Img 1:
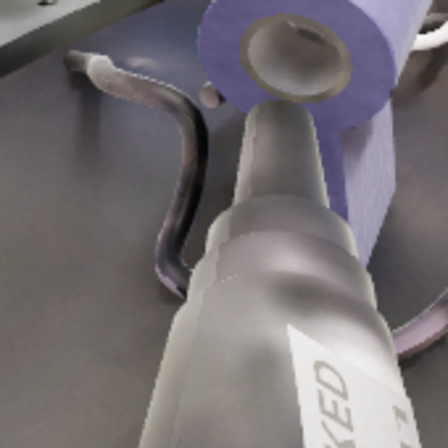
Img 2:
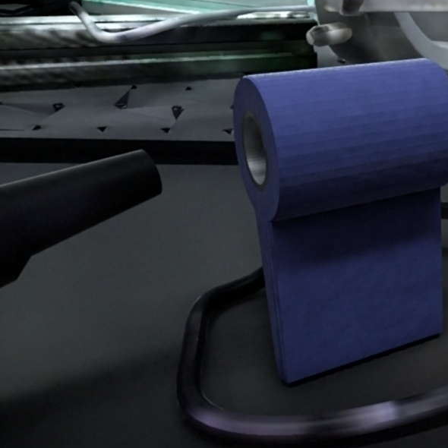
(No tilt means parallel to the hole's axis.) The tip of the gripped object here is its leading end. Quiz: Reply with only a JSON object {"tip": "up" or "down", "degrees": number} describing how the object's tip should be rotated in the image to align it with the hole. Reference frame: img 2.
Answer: {"tip": "down", "degrees": 12}
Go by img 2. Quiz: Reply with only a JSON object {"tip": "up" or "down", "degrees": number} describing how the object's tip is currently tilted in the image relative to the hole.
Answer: {"tip": "up", "degrees": 12}
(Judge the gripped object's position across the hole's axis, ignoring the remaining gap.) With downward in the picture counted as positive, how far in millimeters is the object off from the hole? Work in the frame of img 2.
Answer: +1.2 mm
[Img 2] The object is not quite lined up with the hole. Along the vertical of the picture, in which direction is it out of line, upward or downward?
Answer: Downward
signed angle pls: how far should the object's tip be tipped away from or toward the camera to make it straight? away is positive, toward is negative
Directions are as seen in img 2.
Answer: -11°
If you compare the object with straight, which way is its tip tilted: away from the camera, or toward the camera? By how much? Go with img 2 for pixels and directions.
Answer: Away from the camera, 11 degrees
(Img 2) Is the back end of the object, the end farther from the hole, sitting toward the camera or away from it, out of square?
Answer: Toward the camera
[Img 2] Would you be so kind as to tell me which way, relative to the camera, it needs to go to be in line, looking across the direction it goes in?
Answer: Away from the camera
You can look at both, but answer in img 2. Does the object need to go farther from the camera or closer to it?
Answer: Farther from the camera, by 2.9 mm.
